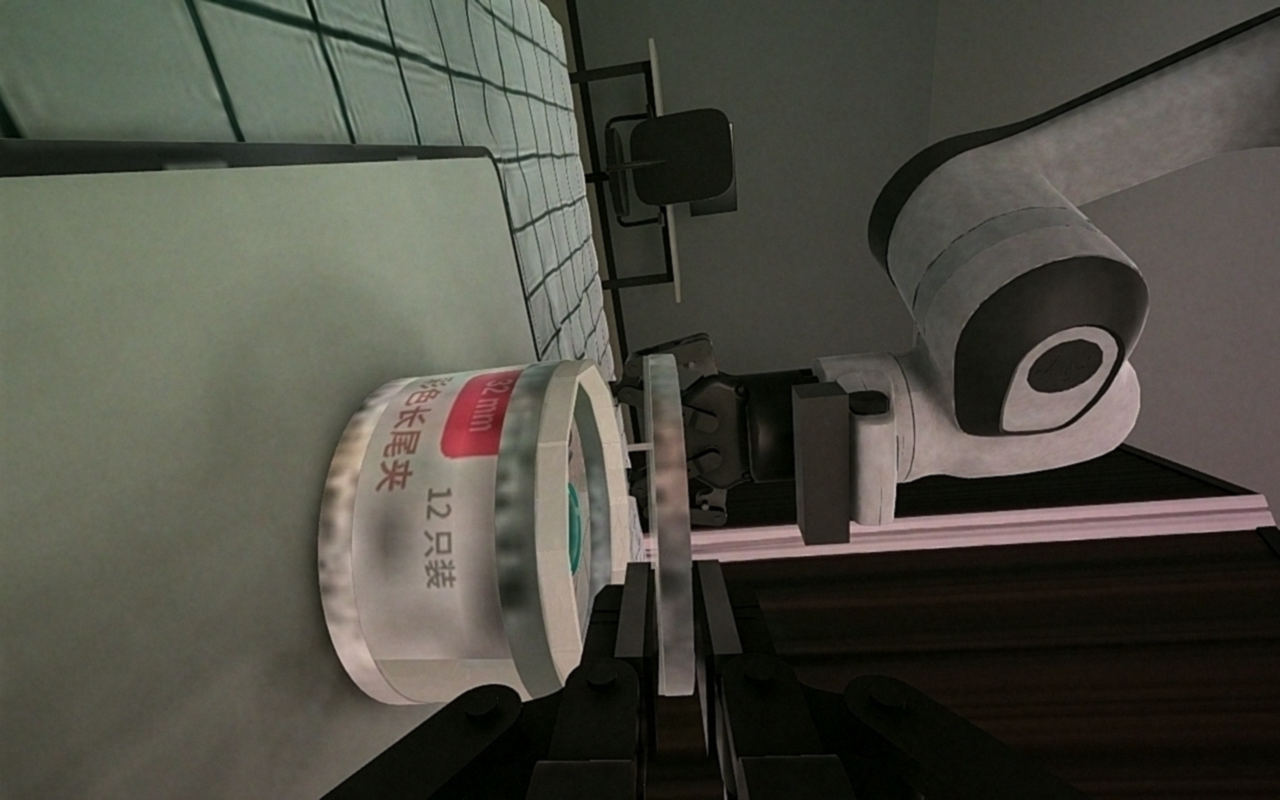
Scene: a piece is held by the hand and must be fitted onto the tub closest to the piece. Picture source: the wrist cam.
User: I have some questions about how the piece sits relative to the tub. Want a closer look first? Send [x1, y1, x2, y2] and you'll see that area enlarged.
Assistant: [270, 160, 910, 800]
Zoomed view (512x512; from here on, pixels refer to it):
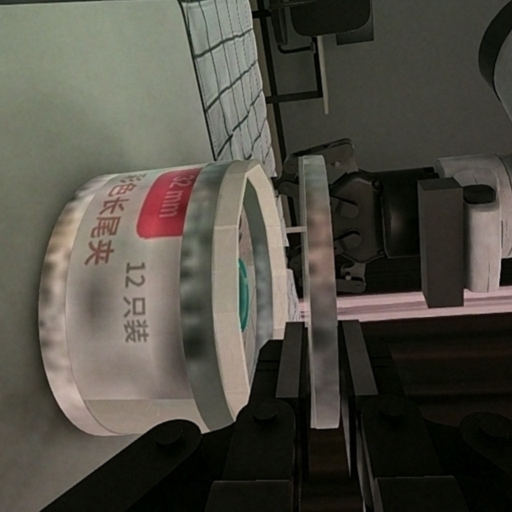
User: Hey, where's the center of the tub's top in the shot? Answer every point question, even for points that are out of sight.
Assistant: x=269, y=290
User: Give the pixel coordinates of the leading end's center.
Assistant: x=304, y=284
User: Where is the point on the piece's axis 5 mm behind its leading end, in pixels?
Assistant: x=317, y=283
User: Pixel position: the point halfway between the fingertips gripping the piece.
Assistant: x=324, y=362
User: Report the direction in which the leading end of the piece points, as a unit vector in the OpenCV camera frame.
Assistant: [-1.00, 0.05, 0.02]
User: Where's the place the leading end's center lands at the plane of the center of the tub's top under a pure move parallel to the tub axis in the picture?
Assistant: x=273, y=286
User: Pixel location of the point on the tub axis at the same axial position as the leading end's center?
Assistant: x=302, y=287
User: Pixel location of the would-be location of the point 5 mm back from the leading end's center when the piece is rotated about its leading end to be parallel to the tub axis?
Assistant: x=317, y=283
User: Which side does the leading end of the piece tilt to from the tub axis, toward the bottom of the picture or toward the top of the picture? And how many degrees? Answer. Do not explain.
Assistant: 1° up
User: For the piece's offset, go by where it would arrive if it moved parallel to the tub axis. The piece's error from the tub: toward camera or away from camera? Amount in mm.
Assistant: Away from camera, 9 mm.
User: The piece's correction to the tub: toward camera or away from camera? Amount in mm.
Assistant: Toward camera, 9 mm.
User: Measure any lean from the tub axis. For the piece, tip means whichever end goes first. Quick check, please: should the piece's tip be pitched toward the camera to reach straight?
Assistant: No
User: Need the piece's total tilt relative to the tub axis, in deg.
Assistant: 6
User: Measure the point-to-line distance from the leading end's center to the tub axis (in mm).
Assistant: 9
